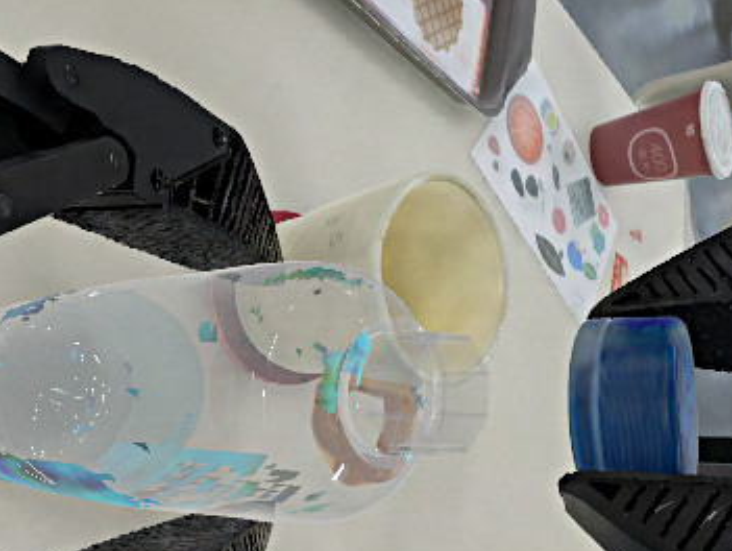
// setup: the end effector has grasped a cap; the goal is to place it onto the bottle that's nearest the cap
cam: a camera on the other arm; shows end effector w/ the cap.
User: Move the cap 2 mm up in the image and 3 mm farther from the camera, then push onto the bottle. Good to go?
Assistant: Not yet. That move goes the wrong way. Tilt the cap's back end 13° closer to the camera, pivoting on its leading end. Move the cap 2 mm up in the image and 3 mm closer to the camera. Then guide it straight on.
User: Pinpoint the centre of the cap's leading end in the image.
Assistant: x=592, y=407
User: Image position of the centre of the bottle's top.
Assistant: x=453, y=393
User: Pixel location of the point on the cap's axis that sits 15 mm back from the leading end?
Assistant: x=679, y=406
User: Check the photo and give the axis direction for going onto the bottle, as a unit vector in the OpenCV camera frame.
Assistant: [-0.82, 0.05, 0.58]
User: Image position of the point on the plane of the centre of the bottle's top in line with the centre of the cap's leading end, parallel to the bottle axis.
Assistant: x=463, y=404
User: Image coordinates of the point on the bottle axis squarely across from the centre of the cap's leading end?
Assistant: x=583, y=393
